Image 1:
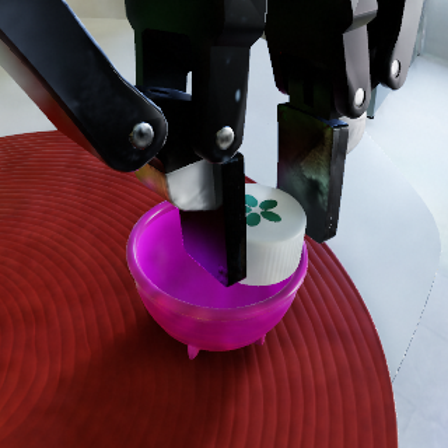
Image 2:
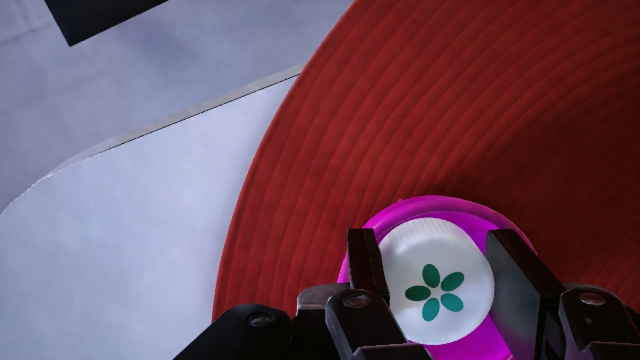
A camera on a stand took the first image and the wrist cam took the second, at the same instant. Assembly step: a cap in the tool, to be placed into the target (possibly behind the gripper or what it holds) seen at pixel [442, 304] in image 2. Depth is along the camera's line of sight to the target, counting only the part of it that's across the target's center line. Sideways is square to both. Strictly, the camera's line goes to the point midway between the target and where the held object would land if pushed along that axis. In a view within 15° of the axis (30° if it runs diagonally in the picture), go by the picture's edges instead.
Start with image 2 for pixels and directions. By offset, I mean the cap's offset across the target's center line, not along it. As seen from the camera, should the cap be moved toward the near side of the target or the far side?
far
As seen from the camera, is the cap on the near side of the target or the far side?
near
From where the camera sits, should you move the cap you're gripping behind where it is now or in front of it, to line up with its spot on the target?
Behind
